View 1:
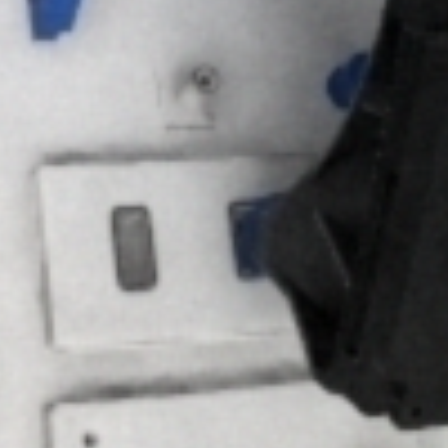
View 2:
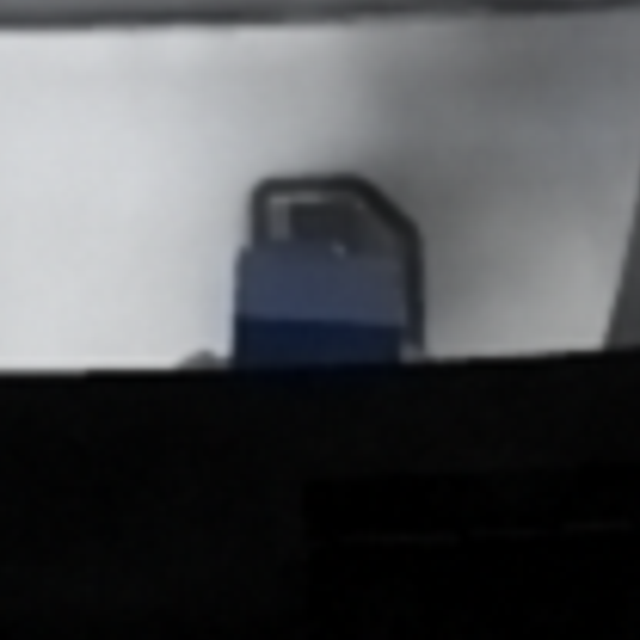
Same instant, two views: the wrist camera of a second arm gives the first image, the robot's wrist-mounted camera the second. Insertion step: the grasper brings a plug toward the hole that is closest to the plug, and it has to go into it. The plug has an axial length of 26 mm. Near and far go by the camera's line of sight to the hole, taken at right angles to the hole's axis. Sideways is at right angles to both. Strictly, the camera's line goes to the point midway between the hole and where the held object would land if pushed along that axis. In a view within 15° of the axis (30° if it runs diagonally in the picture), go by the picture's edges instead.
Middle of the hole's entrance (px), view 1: (254, 240)
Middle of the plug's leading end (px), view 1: (251, 243)
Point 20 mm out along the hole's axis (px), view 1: (285, 219)
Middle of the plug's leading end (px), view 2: (305, 331)
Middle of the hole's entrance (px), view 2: (333, 309)
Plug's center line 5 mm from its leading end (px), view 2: (306, 352)
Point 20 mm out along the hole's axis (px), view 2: (311, 354)
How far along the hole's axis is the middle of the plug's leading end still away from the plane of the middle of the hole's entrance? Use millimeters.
Hard to tell from this far: roughly 0 to 15 mm. A closer look would help.
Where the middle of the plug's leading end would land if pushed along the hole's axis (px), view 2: (308, 326)
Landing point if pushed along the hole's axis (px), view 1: (248, 245)
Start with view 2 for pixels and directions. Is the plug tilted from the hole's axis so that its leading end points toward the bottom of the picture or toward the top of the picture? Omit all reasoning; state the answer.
Up
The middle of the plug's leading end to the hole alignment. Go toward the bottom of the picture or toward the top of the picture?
Up
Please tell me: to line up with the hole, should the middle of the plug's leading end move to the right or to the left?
Right
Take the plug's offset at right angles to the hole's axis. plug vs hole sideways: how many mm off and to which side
2.1 mm, left
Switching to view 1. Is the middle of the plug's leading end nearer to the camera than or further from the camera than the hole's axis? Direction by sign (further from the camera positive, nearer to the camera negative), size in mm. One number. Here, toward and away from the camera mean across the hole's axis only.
-2.6
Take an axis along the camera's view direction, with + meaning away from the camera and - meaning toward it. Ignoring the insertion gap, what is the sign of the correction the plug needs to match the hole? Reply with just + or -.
+
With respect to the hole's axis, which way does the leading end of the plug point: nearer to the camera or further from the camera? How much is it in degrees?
Can't tell exactly from this view: probably between 15 degrees nearer and 21 degrees further. A closer look or another angle would help.
